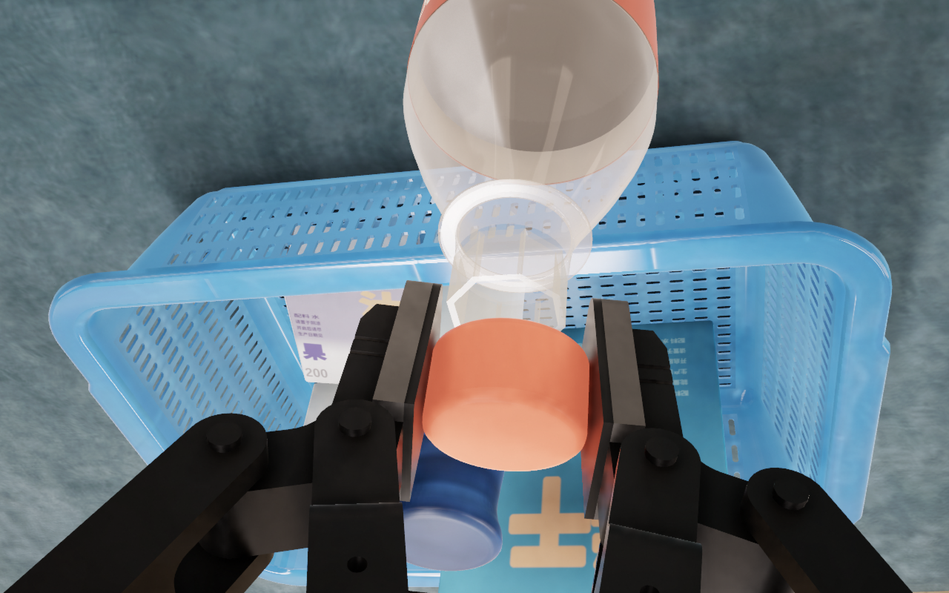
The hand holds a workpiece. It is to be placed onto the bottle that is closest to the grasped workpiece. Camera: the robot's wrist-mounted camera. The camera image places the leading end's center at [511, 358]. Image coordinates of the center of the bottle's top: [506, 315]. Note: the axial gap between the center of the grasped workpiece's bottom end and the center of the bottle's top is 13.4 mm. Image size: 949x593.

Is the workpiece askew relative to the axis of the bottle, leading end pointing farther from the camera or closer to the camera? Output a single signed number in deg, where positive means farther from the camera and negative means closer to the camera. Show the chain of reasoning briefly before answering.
Leading end at [511, 358]
10 mm back along its center line: [506, 405]
If it were straight, that would be at [507, 401]
The difference has a component of 4.0 px farther from the camera
At about 3.29 px/mm, that's 4.0 / 3.29 = 1.2 mm
Its rear end leans asin(1.2 / 10) = 7° that way, so its leading end points closer to the camera
Final answer: -7

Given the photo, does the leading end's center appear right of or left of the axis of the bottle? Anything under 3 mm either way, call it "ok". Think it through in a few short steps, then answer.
Leading end at [511, 358], bottle at [506, 315]
Gap along the axis ≈ 13.4 mm
Pushed straight on, it lands at [515, 305]
Its miss has a component of 8.5 px right
Scale that way ≈ 5.08 px/mm
Offset = 8.5 / 5.08 = 1.7 mm
Final answer: ok

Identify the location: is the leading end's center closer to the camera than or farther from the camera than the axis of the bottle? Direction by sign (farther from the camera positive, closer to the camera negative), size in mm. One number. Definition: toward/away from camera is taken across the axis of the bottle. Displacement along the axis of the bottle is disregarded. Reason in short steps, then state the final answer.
Leading end at [511, 358], bottle at [506, 315]
Gap along the axis ≈ 13.4 mm
Pushed straight on, it lands at [515, 305]
Its miss has a component of 10.8 px closer to the camera
Scale that way ≈ 3.37 px/mm
Offset = 10.8 / 3.37 = 3.2 mm
Final answer: -3.2

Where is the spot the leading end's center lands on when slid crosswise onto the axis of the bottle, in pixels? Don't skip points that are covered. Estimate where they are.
[501, 367]
